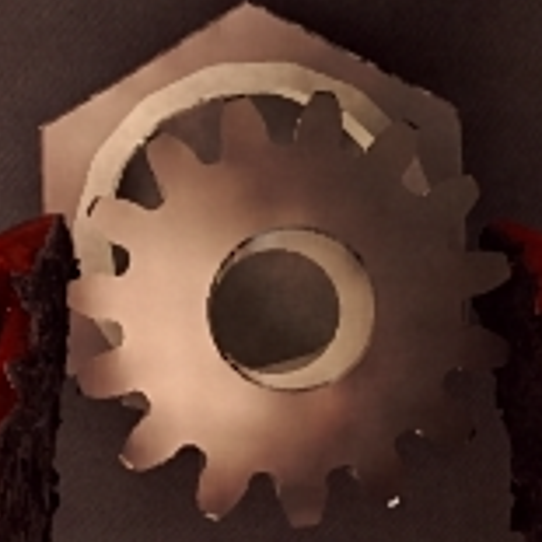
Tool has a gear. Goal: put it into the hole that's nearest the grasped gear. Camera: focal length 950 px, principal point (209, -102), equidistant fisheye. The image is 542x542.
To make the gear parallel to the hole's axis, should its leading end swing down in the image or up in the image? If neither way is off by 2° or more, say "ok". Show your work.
Leading end at (275, 311)
20 mm back along its center line: (289, 309)
If it were straight, that would be at (294, 346)
The difference has a component of 36.6 px up in the image
At about 9.87 px/mm, that's 36.6 / 9.87 = 3.7 mm
Its tail end leans asin(3.7 / 20) = 11° that way, so its leading end points down in the image
Answer: up
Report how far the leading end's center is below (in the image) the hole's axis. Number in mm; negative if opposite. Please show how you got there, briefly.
Leading end at (275, 311), hole at (258, 241)
Gap along the axis ≈ 20.0 mm
Pushed straight in, it lands at (262, 286)
Its miss has a component of 45.1 px down in the image
Scale that way ≈ 7.06 px/mm
Offset = 45.1 / 7.06 = 6.4 mm
Answer: 6.4
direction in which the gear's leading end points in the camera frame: [0.00, 0.43, 0.90]
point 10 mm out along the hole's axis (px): (264, 249)
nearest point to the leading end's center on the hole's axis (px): (271, 259)
